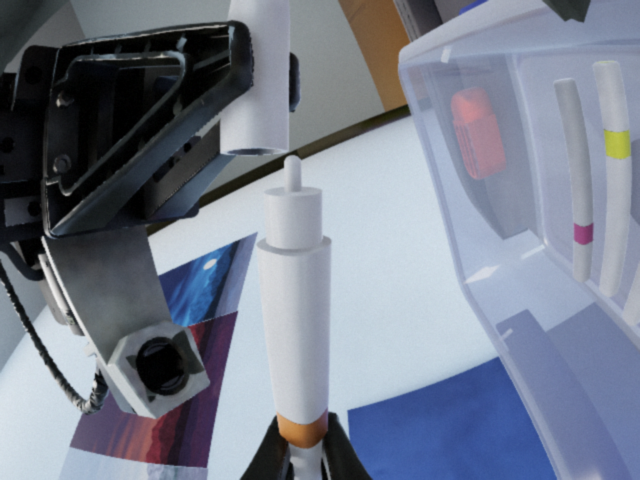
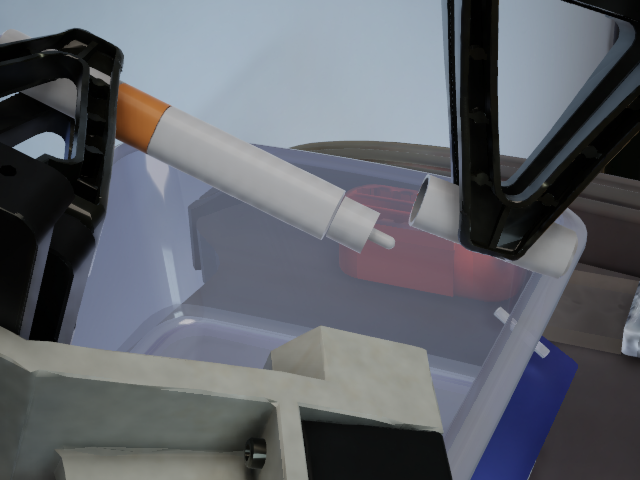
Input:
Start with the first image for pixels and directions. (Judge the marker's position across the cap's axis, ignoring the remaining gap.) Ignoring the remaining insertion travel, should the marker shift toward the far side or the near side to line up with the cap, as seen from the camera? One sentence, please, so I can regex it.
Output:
It should shift toward the far side.
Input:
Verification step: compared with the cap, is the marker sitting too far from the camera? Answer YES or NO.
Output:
NO
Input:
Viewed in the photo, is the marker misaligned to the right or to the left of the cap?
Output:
Right
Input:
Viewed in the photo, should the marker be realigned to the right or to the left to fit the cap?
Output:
Left
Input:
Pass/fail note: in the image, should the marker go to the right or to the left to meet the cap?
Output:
To the left
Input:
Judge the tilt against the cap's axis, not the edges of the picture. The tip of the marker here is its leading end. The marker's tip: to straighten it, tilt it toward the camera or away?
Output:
Away, by 9°.
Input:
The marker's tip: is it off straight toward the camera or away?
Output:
Toward, by 9°.
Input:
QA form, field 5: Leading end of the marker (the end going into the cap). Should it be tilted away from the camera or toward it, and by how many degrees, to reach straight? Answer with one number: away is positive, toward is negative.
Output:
9°
